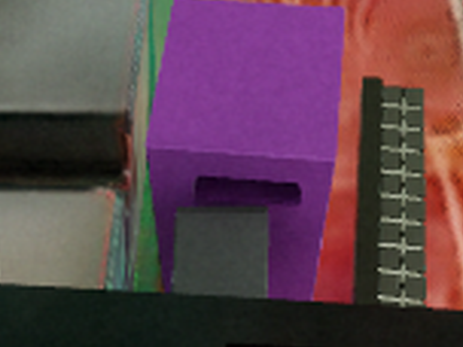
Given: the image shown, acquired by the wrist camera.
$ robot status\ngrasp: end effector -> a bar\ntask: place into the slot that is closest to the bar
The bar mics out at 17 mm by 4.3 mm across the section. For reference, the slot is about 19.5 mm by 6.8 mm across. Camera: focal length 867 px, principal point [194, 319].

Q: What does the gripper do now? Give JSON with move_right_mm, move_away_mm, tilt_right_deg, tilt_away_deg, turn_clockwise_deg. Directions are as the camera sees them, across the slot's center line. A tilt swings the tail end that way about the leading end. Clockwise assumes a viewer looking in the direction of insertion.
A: {"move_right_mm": 4.0, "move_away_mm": -4.3, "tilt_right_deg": -5, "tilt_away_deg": -14, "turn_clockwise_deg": 2}
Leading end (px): [222, 207]
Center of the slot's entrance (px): [246, 191]
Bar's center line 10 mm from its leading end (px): [220, 259]
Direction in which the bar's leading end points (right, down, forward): [0.04, -0.97, 0.26]
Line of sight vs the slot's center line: 52.7°
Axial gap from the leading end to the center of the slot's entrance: 1.2 mm
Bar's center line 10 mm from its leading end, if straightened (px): [216, 253]
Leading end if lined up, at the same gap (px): [245, 196]
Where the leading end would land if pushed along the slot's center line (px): [223, 202]
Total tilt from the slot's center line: 14.6°
